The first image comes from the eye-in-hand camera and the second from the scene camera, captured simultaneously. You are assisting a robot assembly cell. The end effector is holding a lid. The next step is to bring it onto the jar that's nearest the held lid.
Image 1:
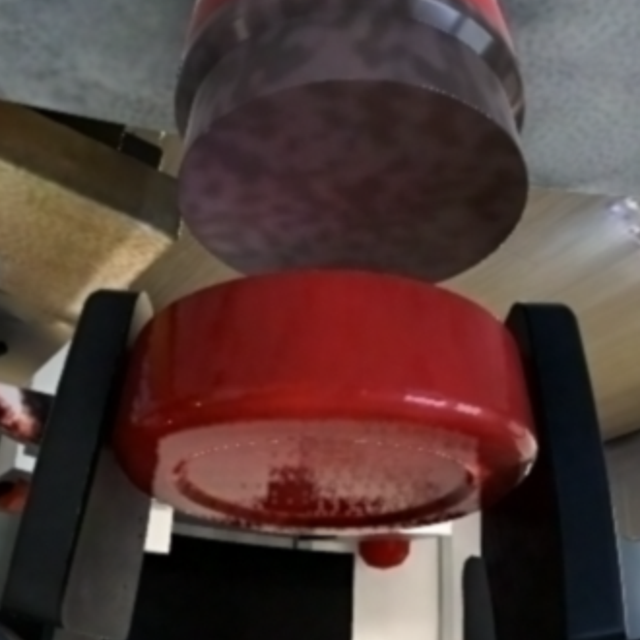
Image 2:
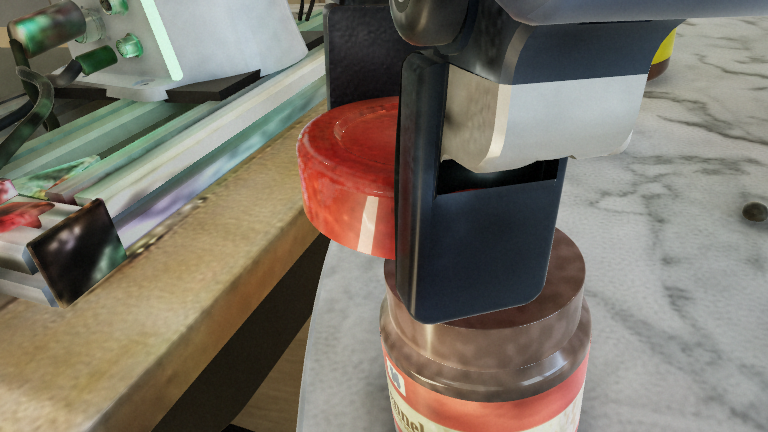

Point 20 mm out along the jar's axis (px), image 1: (354, 383)
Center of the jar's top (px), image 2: (480, 259)
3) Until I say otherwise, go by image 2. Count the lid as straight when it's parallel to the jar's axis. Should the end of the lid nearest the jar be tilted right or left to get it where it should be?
right
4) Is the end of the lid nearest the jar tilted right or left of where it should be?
left
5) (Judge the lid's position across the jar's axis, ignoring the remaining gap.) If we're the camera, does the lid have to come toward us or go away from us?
away from us
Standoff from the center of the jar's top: 16.4 mm
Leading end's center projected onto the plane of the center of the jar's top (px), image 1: (327, 262)
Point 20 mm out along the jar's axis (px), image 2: (479, 171)
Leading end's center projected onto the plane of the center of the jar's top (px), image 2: (427, 265)
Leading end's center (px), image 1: (325, 385)
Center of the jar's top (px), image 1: (353, 213)
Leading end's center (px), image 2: (421, 195)
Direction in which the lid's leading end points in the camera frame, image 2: [0.00, 0.87, 0.50]
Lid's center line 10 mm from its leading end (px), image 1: (323, 468)
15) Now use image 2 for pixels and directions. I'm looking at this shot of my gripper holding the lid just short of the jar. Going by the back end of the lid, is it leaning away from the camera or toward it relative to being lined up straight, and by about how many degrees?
Away from the camera, 2°
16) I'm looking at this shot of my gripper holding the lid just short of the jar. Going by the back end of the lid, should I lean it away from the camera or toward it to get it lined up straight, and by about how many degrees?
Toward the camera, 2°
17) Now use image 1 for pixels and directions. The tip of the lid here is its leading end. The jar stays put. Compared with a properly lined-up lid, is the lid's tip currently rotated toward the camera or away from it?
The tip is rotated 7° away from the camera.
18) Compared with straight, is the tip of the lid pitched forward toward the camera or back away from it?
The tip is pitched back away from the camera.
